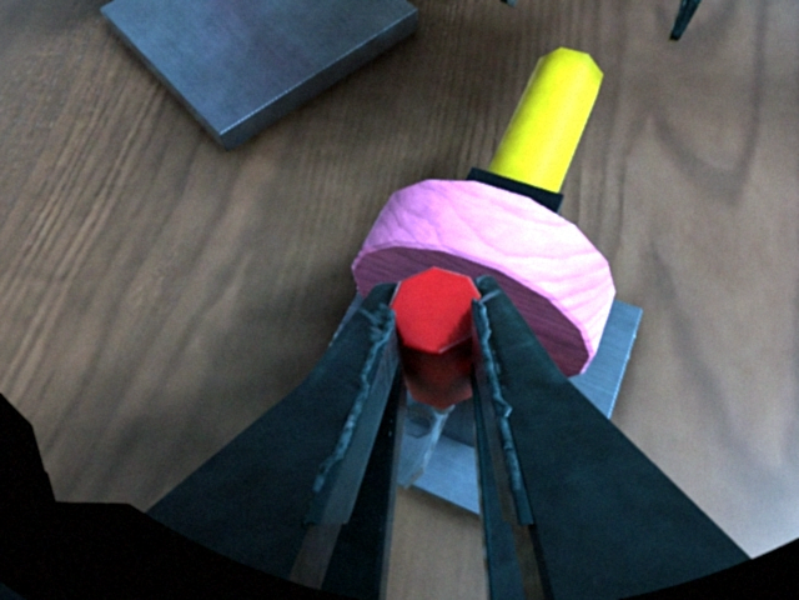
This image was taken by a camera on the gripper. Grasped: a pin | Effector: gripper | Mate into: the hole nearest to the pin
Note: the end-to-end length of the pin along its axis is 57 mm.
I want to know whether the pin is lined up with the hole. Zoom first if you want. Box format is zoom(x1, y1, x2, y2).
zoom(350, 340, 510, 500)
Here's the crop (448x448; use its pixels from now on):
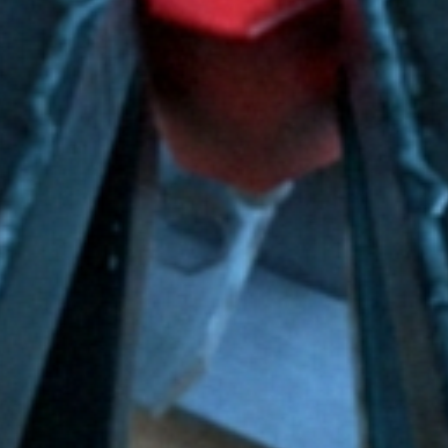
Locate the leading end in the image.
x=259, y=196
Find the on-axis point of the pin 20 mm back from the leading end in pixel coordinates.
x=254, y=121
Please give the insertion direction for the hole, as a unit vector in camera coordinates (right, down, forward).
[0.06, 0.45, 0.89]
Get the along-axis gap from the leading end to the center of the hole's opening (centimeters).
0.65
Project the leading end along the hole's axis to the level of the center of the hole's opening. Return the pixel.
x=259, y=217
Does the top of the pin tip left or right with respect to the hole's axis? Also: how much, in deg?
1 degree left
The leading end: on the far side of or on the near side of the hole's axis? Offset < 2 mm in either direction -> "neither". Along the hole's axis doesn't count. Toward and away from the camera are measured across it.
neither
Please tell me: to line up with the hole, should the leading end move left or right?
Left
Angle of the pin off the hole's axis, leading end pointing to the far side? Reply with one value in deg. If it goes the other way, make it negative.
0
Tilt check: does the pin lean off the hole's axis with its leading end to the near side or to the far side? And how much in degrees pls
0 degrees
